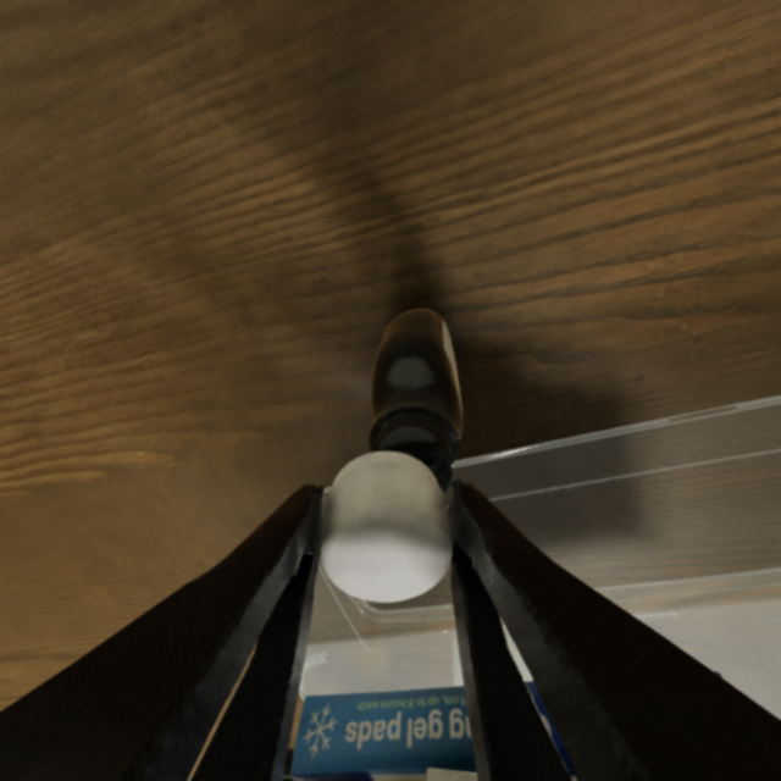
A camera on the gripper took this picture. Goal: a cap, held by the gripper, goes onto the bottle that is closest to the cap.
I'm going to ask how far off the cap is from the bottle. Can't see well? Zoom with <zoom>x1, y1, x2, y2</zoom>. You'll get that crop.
<zoom>300, 410, 520, 630</zoom>
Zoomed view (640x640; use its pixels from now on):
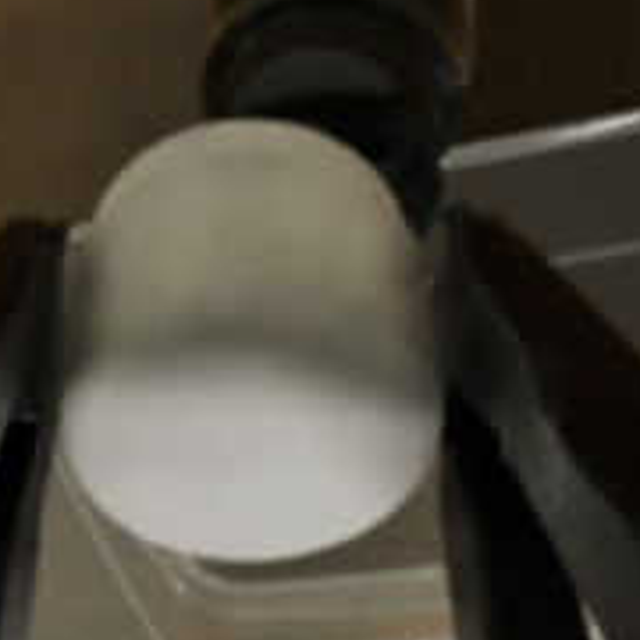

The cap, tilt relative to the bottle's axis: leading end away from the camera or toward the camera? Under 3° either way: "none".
none

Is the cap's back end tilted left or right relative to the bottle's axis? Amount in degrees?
8° right

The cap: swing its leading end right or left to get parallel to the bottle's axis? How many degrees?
8° right

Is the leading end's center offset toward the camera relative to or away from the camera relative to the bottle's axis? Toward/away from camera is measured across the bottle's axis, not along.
away

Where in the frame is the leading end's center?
(248, 248)

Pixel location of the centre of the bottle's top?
(320, 185)

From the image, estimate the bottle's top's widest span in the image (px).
243

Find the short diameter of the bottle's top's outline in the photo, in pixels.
193

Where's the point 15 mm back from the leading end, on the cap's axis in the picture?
(251, 375)

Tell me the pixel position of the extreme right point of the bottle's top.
(441, 205)

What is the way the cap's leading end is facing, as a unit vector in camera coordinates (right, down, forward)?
[-0.03, -0.42, 0.91]

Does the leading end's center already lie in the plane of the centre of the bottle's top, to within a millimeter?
no

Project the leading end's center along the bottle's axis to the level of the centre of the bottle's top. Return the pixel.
(261, 181)
